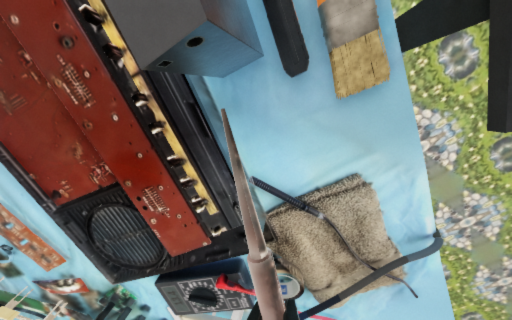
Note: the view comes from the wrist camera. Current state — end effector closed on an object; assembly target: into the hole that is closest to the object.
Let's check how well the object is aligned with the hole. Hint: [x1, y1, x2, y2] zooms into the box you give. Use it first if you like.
[150, 0, 330, 180]
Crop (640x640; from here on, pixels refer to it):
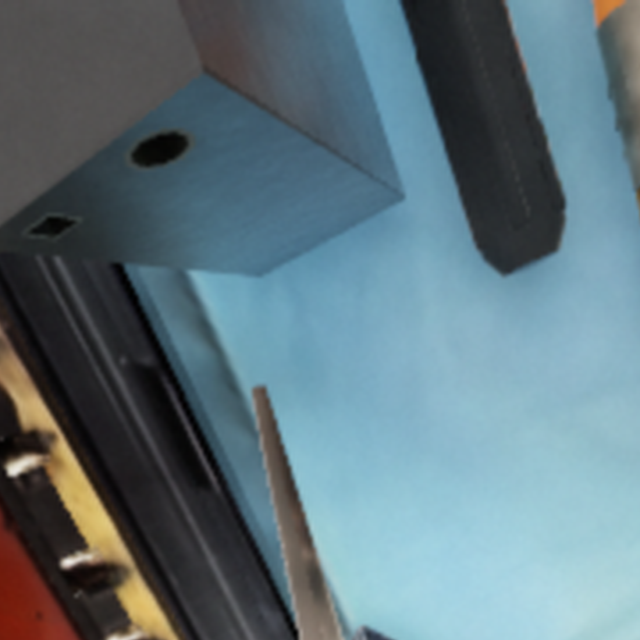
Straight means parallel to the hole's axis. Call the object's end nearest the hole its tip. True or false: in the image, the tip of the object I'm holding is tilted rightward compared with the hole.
True
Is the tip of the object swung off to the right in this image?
Yes.
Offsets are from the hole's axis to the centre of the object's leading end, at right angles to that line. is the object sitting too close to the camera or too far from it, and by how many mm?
too close to the camera, 2 mm
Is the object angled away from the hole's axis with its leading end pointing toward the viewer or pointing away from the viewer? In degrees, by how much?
10° away
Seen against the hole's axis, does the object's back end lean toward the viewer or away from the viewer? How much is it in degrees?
10° toward
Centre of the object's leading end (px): (258, 387)
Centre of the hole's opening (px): (160, 150)
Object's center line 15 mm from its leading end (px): (287, 503)
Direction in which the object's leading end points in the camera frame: [-0.23, -0.97, -0.08]
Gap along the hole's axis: 28 mm
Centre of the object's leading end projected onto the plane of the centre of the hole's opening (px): (155, 143)
